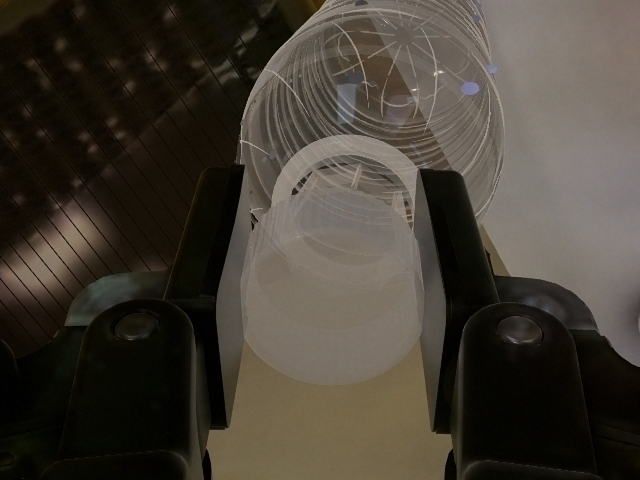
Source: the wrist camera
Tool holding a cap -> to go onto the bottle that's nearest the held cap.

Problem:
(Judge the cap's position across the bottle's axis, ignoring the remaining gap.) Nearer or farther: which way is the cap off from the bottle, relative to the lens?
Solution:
Nearer

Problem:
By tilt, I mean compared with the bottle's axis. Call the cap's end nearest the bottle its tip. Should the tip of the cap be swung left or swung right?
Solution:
It should be swung right.

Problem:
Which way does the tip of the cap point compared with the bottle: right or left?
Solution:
Left
